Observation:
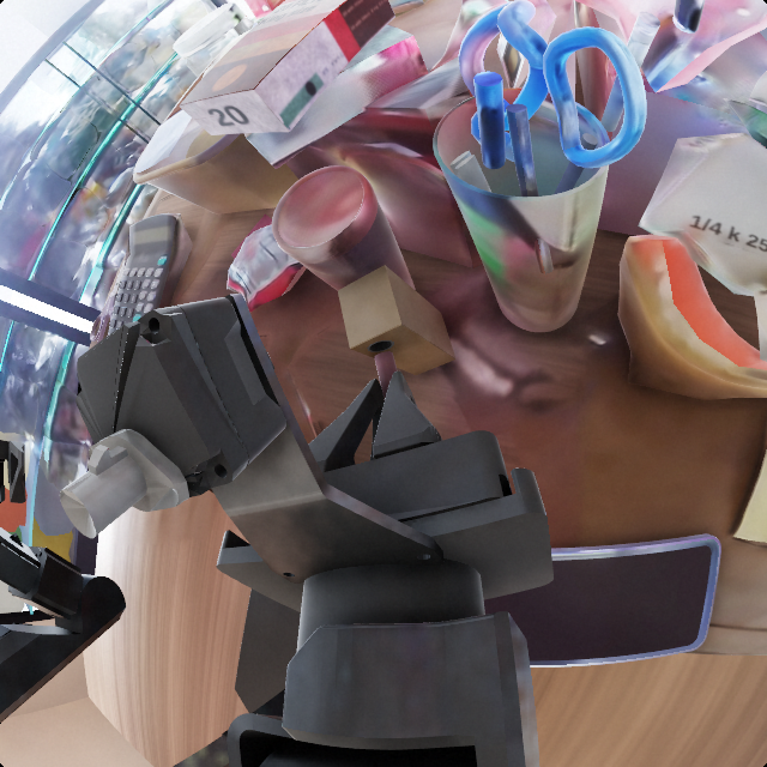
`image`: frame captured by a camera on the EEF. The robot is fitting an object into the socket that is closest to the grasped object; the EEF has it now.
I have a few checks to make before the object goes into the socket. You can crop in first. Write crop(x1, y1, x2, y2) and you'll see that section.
crop(320, 290, 440, 410)
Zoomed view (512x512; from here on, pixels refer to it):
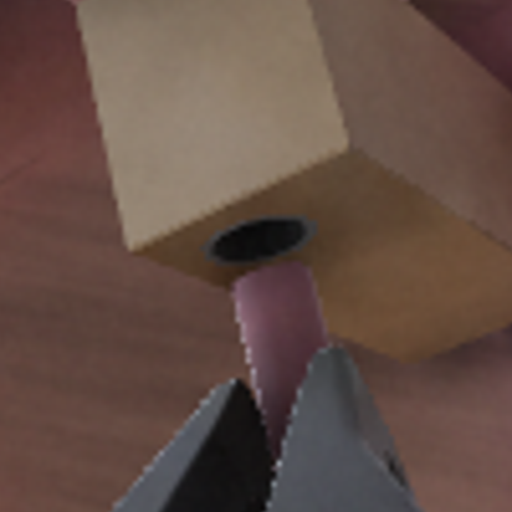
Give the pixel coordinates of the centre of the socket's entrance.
(259, 240)
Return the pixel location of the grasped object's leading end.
(271, 280)
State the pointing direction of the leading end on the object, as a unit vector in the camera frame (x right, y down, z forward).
[-0.23, -0.93, 0.30]
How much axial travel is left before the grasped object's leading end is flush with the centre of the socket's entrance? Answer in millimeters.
3.5 mm
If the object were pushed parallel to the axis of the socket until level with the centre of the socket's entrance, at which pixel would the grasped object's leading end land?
(265, 254)
